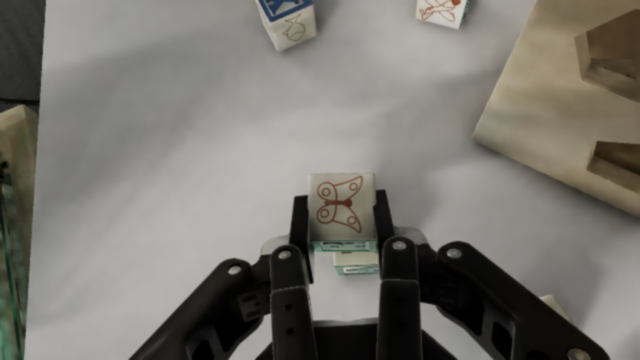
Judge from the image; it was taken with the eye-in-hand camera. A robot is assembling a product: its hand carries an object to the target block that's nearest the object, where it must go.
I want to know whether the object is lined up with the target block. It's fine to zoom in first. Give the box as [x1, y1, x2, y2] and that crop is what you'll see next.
[260, 140, 430, 310]
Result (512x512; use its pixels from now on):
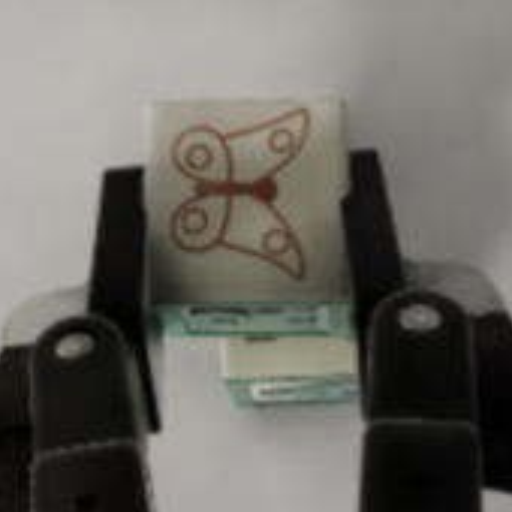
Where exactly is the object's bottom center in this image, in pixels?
x=257, y=246
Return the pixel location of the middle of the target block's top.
x=307, y=283
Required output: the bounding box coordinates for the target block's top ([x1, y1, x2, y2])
[213, 188, 408, 382]
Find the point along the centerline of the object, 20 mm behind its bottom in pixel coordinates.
x=250, y=215
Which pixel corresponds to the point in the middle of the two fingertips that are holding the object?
x=246, y=211
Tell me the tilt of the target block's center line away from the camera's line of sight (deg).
14
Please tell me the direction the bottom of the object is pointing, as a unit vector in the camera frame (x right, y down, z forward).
[0.10, 0.33, 0.94]
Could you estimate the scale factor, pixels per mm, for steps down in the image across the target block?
6.0
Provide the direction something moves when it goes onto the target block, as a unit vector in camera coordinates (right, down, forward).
[0.12, 0.36, 0.93]
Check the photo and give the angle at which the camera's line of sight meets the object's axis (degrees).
14
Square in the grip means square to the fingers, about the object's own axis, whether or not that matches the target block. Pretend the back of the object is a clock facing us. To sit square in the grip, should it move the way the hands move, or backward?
It should move backward, 4°.
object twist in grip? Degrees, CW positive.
+4°
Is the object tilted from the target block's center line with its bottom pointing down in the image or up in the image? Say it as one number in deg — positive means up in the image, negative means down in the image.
2
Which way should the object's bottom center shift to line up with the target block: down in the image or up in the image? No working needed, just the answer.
down
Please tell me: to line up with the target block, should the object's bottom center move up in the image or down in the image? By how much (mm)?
6.3 mm down
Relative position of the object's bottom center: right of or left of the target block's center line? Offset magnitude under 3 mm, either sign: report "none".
left
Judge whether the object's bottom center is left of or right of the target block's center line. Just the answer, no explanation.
left
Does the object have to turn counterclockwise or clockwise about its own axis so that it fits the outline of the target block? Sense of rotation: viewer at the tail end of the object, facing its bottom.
counterclockwise
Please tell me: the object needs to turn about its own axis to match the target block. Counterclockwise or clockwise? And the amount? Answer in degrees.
2° counterclockwise
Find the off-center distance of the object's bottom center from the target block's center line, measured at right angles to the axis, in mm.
10.2
